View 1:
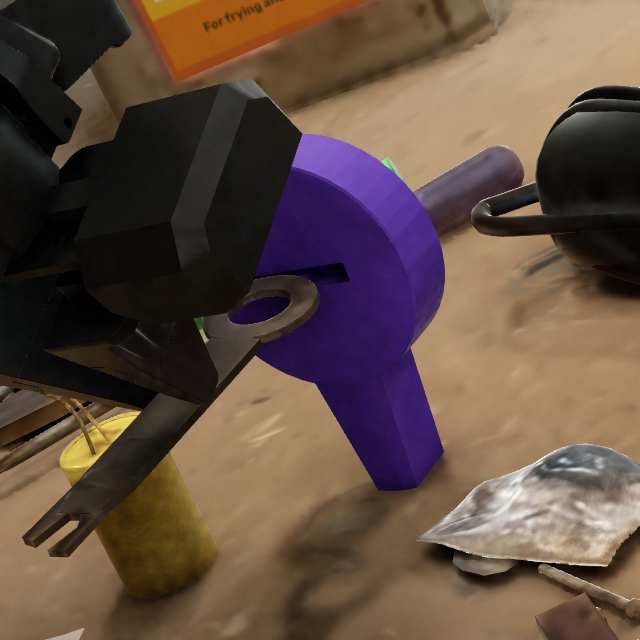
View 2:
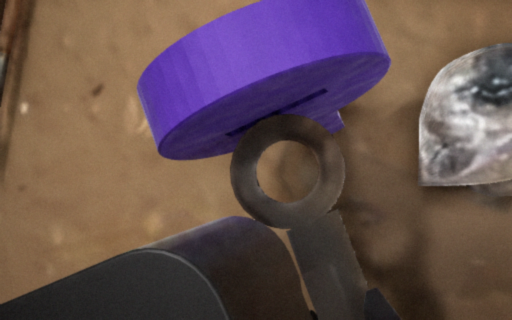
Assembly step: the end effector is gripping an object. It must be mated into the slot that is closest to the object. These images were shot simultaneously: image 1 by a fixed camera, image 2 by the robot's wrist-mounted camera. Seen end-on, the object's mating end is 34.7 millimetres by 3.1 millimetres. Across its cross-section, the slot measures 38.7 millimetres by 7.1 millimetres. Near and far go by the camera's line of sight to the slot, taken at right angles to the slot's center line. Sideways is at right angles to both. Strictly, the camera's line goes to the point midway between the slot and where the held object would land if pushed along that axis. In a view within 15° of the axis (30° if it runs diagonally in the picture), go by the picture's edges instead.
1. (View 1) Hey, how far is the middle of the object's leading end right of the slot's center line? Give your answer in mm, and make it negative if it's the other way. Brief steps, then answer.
Leading end at [289, 278], slot at [299, 279]
Gap along the axis ≈ 0.6 mm
Pushed straight in, it lands at [290, 277]
Its miss has a component of 8.0 px left
Scale that way ≈ 3.01 px/mm
Offset = 8.0 / 3.01 = 2.7 mm
Final answer: -2.7
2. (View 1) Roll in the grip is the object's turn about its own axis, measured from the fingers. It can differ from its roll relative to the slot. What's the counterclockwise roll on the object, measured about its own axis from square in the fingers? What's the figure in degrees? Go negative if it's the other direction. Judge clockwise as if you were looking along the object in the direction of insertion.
-10
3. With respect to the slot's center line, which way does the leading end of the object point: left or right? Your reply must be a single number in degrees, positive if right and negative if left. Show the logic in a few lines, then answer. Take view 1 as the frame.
Leading end at [289, 278]
50 mm back along its center line: [213, 362]
If it were straight, that would be at [212, 358]
The difference has a component of 2.8 px right
At about 3.18 px/mm, that's 2.8 / 3.18 = 0.9 mm
Its tail end leans asin(0.9 / 50) = 1° that way, so its leading end points left
Final answer: -1
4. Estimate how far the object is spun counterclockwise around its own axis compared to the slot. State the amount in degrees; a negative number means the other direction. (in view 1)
-9
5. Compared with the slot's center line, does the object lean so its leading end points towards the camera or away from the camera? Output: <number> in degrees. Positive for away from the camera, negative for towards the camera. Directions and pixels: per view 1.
-1
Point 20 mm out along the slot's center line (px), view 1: [270, 310]
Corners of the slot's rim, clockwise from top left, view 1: [250, 277], [342, 262], [350, 281], [259, 295]
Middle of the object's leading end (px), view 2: [266, 118]
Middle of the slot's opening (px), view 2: [275, 113]
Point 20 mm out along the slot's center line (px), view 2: [296, 166]
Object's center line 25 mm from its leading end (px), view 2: [292, 185]
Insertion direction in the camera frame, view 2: [-0.35, -0.92, 0.17]
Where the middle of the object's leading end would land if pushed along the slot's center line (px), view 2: [265, 117]
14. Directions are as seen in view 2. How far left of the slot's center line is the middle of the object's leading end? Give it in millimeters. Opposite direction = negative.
3.7
